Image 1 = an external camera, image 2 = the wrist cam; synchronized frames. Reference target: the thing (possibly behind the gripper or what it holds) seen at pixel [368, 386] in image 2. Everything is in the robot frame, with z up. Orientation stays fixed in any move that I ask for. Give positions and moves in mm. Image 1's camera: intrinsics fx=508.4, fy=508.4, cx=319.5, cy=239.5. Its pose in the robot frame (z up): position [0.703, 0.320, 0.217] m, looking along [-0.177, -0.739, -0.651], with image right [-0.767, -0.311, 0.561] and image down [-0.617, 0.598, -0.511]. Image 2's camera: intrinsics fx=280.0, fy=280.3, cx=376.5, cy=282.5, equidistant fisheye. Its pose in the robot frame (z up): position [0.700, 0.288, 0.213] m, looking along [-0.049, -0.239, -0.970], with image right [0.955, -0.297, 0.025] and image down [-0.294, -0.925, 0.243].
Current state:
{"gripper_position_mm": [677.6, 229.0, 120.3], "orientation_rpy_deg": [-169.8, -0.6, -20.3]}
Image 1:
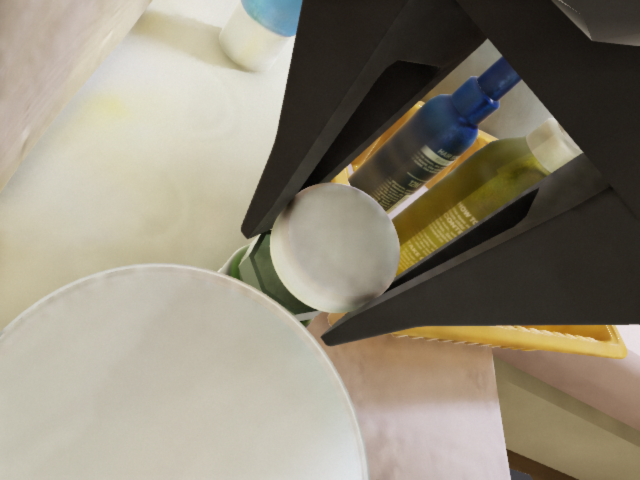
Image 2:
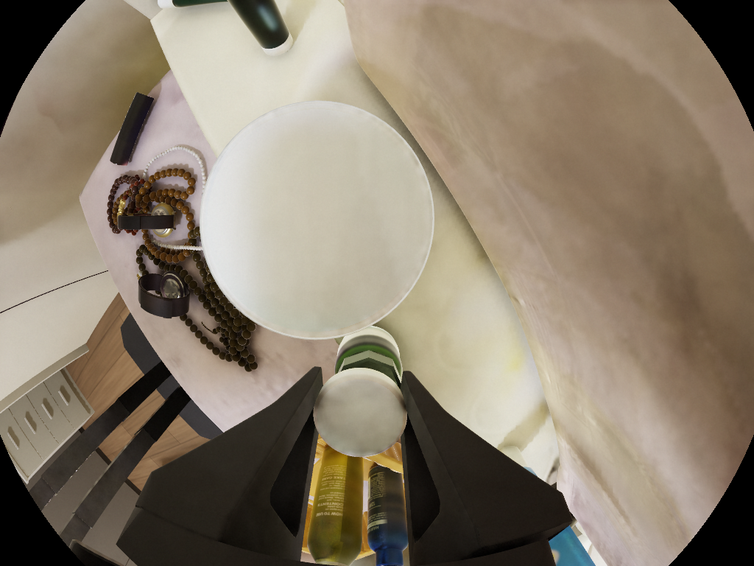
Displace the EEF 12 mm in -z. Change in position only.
[0.0, 0.0, -12.0]
